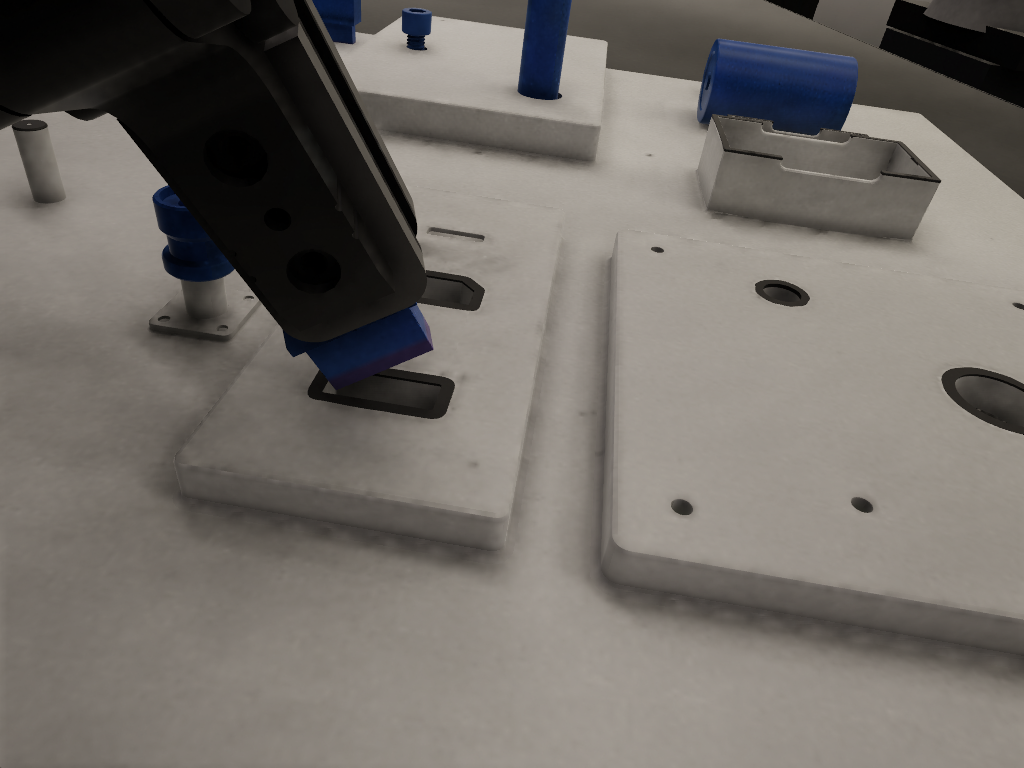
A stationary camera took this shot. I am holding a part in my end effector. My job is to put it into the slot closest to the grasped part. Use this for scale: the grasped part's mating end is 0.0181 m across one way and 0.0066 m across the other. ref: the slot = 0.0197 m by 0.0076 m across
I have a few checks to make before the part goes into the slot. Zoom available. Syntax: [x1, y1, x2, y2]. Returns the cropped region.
[260, 250, 490, 480]
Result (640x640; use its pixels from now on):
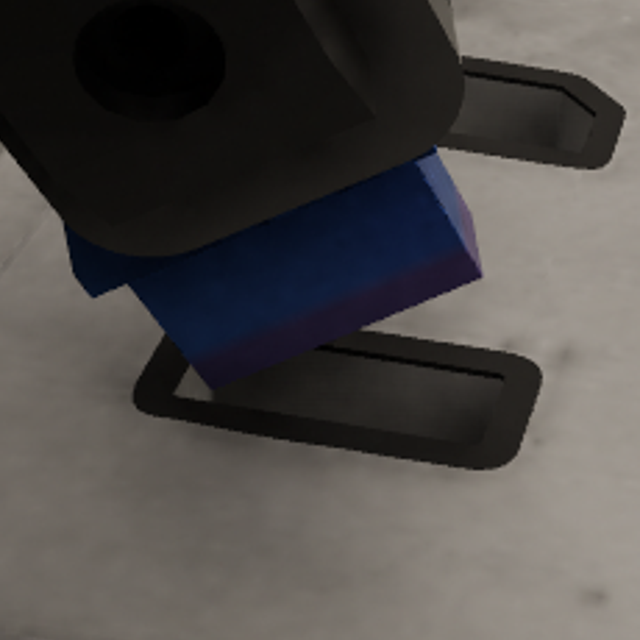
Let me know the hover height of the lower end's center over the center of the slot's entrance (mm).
6.1
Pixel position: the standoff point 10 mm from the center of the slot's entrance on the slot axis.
[339, 251]
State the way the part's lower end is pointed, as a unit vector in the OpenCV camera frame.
[0.34, 0.67, 0.66]
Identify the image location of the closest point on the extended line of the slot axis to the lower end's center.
[340, 305]
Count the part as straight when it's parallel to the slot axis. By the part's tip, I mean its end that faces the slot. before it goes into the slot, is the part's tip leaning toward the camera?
no
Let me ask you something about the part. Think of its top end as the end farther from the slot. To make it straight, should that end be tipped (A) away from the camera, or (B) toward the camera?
A
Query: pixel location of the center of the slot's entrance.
[341, 384]
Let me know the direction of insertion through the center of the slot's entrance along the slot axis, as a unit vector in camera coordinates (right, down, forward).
[-0.10, 0.79, 0.60]
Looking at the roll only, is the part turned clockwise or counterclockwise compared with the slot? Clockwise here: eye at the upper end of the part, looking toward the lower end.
counterclockwise
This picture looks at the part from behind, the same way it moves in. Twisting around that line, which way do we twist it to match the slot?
Clockwise.
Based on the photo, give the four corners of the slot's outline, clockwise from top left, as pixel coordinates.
[208, 325], [507, 373], [481, 447], [166, 395]
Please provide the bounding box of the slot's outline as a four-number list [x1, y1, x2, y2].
[166, 325, 507, 447]
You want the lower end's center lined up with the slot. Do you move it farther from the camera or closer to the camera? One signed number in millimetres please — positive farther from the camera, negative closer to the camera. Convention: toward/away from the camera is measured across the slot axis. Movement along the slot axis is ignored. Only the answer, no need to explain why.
-0.3
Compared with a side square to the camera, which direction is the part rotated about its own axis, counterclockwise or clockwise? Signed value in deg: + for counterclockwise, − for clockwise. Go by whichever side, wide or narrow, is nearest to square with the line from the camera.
-16.8
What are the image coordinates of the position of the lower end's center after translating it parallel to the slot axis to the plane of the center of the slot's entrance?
[344, 381]
